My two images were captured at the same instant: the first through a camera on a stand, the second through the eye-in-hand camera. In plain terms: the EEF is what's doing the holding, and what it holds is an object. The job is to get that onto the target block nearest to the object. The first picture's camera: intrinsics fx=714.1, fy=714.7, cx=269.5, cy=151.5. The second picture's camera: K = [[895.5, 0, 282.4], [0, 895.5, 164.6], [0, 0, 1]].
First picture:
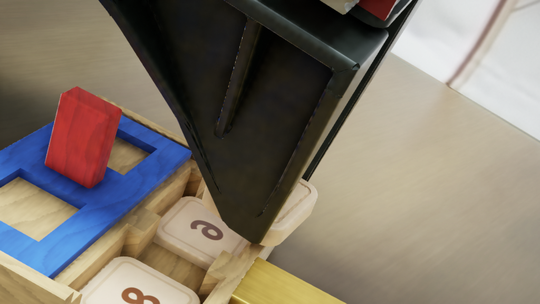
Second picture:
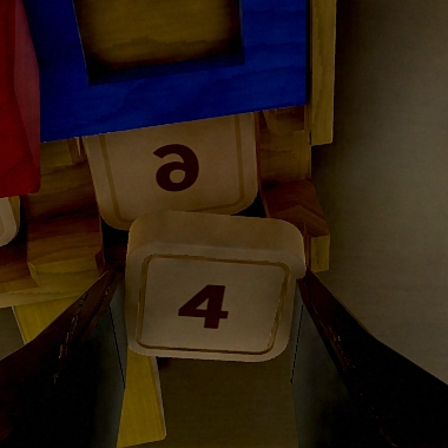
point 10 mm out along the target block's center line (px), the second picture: (182,208)
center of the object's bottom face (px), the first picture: (257,205)
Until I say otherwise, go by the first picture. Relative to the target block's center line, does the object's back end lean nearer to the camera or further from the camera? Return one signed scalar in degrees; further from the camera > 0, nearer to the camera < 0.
-8.2
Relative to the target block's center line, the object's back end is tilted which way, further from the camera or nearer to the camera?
nearer
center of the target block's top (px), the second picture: (175,167)
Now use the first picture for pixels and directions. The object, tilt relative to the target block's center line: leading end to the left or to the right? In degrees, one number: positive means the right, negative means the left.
3.5
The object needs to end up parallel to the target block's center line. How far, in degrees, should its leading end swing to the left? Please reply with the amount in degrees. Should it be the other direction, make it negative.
3.5
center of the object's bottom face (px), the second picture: (211,272)
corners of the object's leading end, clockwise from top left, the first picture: (194,202), (246,163), (317,208), (270,253)
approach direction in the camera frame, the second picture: [-0.20, -0.66, 0.72]
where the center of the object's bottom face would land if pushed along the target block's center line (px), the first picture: (242,241)
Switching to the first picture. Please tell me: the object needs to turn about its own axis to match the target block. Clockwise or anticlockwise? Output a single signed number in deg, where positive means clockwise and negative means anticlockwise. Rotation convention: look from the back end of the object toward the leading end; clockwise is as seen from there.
-10.6
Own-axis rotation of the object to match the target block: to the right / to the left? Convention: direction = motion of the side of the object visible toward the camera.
right
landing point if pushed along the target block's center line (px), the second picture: (199,211)
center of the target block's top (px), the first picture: (206,229)
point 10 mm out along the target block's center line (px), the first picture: (216,204)
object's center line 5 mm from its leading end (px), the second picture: (211,295)
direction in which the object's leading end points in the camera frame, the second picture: [-0.05, -0.65, 0.76]
